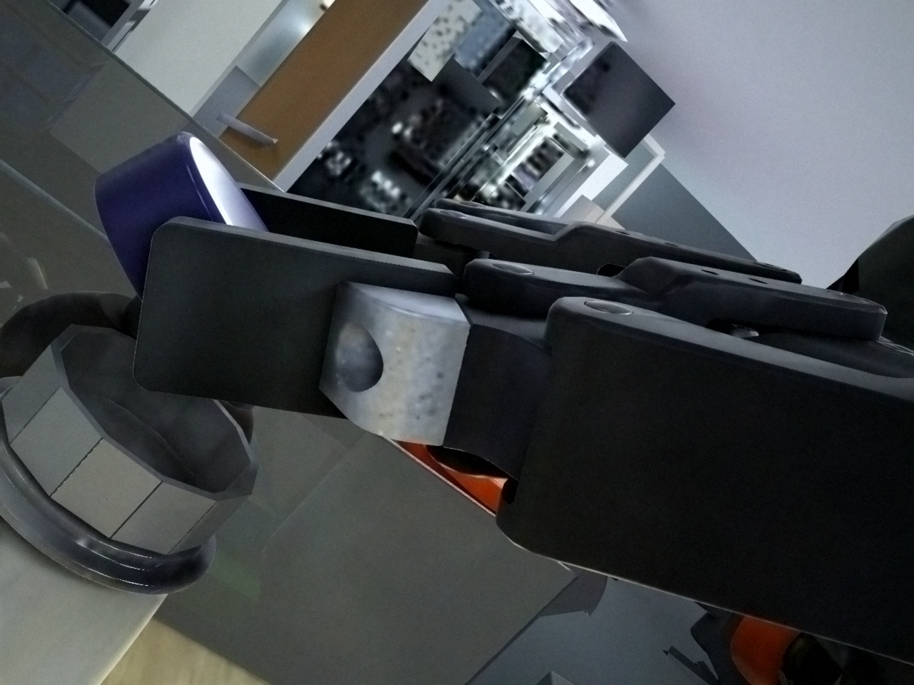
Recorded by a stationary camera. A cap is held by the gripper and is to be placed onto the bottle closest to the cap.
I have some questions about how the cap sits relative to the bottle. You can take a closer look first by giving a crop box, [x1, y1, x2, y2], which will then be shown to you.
[0, 80, 490, 570]
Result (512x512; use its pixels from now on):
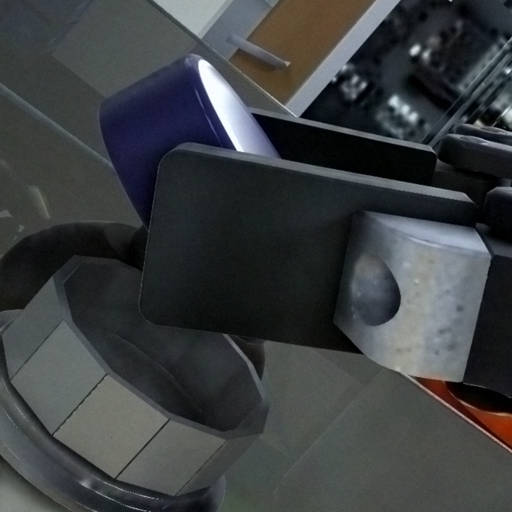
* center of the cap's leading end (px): [187, 224]
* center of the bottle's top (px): [169, 343]
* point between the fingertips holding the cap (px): [168, 190]
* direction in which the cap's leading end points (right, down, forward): [-0.86, 0.51, 0.00]
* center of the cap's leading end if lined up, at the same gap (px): [219, 287]
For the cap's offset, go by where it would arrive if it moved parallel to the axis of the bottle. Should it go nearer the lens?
Yes
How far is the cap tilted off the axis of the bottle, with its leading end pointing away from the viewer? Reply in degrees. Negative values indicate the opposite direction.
-5.5
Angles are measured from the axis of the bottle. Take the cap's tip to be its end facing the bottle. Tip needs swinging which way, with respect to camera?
Away from the camera.
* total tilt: 18.7°
